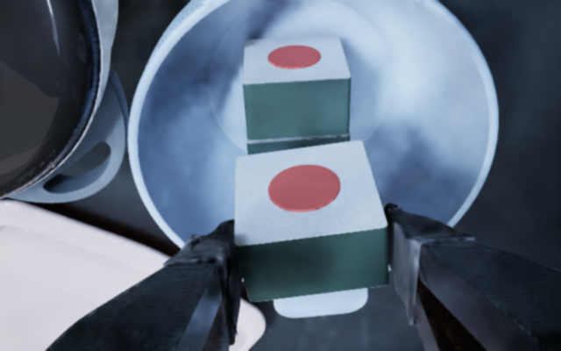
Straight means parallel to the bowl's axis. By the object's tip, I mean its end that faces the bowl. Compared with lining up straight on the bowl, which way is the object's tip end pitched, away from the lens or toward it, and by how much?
Toward the lens, 2.5°
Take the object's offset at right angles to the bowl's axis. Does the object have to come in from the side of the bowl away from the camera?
No
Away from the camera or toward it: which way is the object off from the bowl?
toward
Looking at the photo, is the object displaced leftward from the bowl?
Yes
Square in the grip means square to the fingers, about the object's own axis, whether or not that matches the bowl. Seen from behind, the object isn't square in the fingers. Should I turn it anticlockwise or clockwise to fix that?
clockwise
